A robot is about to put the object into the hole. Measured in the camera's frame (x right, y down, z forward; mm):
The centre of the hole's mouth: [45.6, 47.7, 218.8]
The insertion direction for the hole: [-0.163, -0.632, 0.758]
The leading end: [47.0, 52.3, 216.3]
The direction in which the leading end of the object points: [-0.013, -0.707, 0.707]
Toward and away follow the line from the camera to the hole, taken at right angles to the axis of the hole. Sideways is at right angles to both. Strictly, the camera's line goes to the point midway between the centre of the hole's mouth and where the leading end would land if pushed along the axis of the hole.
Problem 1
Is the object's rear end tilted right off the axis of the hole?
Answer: No
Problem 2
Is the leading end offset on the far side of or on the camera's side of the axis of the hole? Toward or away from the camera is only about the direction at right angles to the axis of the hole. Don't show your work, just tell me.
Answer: Far side
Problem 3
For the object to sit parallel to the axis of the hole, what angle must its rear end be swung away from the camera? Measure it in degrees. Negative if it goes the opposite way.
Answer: -2
